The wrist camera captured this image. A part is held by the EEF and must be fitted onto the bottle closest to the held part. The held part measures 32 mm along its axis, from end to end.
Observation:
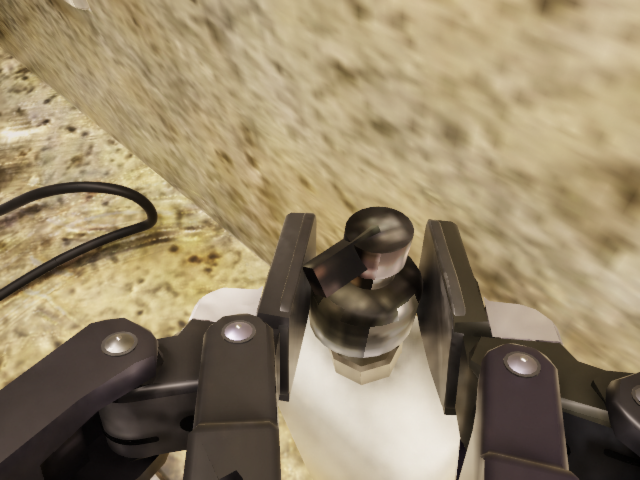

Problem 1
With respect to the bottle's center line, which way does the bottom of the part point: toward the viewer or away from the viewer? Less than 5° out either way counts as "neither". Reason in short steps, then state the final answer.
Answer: If it were straight, the part would be seen about 27° from end-on
It's seen about 36° from end-on
Its back end leans 36 - 27 = 9° away from the viewer, so its bottom points toward the viewer
Answer: Toward
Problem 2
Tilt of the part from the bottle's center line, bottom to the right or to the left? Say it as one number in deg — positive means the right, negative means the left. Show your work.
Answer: Bottom at (361, 315)
30 mm back along its center line: (379, 229)
If it were straight, that would be at (358, 247)
The difference has a component of 21.7 px to the right
At about 5.0 px/mm, that's 21.7 / 5.0 = 4.3 mm
Its back end leans asin(4.3 / 30) = 8° that way, so its bottom points to the left
Answer: -8
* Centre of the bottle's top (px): (363, 335)
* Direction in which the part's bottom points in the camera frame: [-0.07, 0.68, 0.73]
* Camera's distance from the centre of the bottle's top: 14.9 cm
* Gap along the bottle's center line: 11.1 mm
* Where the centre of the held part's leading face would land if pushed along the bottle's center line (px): (362, 335)
